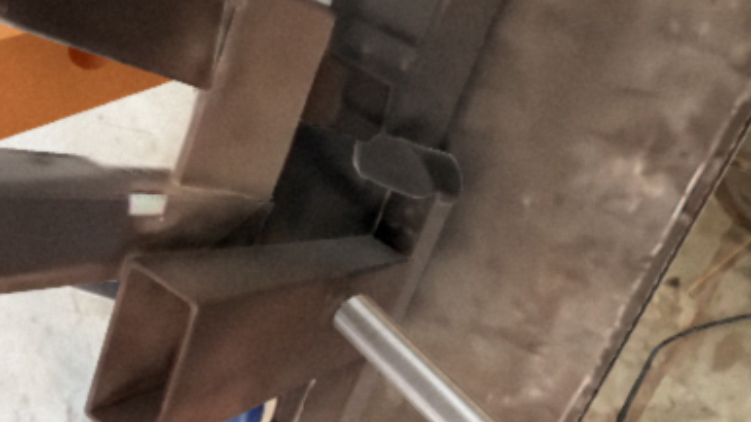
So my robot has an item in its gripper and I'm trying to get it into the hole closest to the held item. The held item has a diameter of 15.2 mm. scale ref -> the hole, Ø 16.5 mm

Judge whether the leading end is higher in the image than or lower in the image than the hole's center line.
lower
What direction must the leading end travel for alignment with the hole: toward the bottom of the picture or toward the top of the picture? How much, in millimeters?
up, 2.5 mm
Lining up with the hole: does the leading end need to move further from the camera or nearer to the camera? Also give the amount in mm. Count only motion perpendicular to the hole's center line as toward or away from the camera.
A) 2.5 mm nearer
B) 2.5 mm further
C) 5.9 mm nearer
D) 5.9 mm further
C
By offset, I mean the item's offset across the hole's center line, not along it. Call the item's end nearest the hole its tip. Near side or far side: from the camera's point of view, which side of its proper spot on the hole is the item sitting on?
Far side
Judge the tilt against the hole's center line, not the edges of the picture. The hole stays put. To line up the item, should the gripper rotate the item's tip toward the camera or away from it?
Rotate the tip 11° toward the camera.
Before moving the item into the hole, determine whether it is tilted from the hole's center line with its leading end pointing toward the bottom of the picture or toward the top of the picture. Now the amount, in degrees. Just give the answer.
0 deg
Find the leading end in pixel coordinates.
(350, 310)
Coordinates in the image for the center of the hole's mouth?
(92, 49)
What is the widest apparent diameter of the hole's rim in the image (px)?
47 px
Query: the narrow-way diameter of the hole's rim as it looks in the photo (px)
41 px
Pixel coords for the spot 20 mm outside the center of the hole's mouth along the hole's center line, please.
(126, 82)
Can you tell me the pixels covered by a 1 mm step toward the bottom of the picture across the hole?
2.7
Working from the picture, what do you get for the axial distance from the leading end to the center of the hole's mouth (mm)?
140.1 mm
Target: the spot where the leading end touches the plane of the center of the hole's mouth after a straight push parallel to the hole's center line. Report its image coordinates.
(97, 64)
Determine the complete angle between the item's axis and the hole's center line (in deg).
11 deg
